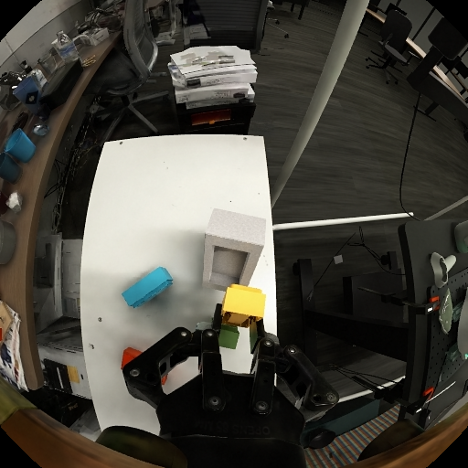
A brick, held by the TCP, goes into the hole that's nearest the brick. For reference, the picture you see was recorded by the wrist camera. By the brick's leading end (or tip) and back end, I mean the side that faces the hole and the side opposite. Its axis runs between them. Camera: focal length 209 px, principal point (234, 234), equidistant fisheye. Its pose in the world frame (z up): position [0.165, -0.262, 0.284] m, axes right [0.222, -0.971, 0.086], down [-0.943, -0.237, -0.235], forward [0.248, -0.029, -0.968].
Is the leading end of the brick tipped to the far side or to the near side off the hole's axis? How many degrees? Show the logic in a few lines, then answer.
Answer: If it were straight, the brick would be seen about 63° from end-on
It's seen about 72° from end-on
Its back end leans 72 - 63 = 9° to the far side, so its leading end points to the near side
=> 9 deg to the near side

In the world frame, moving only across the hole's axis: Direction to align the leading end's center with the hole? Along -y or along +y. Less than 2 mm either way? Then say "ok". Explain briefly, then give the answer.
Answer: Move right ≈ -17.6 mm, along [0.05, -1.00, 0.08]
Move to the far side ≈ -9.6 mm, along [-0.49, -0.10, -0.87]
y: -17.6 × -1.0 + -9.6 × -0.1 = 18.6 mm
=> +y

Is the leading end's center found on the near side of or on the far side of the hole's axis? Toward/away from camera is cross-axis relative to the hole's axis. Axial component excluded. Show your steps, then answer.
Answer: Leading end at (241, 296), hole at (226, 269)
Gap along the axis ≈ 20.3 mm
Pushed straight in, it lands at (243, 278)
Its miss has a component of 5.4 px to the far side
Scale that way ≈ 0.56 px/mm
Offset = 5.4 / 0.56 = 9.6 mm
=> far side

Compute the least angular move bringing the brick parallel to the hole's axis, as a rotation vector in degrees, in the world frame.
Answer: [-1, 10, -1]

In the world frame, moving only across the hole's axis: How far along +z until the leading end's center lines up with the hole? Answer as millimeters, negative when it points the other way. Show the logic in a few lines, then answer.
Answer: Move right ≈ -17.6 mm, along [0.05, -1.00, 0.08]
Move to the far side ≈ -9.6 mm, along [-0.49, -0.10, -0.87]
z: -17.6 × 0.08 + -9.6 × -0.87 = 6.9 mm
=> 6.9

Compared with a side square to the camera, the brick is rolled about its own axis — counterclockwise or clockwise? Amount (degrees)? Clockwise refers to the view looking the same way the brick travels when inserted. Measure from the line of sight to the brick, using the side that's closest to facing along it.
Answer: 7 deg clockwise

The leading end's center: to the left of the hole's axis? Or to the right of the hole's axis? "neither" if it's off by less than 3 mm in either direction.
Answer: right

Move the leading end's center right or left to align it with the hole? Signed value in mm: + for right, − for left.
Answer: -17.6

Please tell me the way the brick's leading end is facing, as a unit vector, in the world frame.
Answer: [0.94, 0.02, -0.34]
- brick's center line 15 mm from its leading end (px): (238, 311)
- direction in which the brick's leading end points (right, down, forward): [0.16, -0.81, 0.56]
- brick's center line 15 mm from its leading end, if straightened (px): (238, 310)
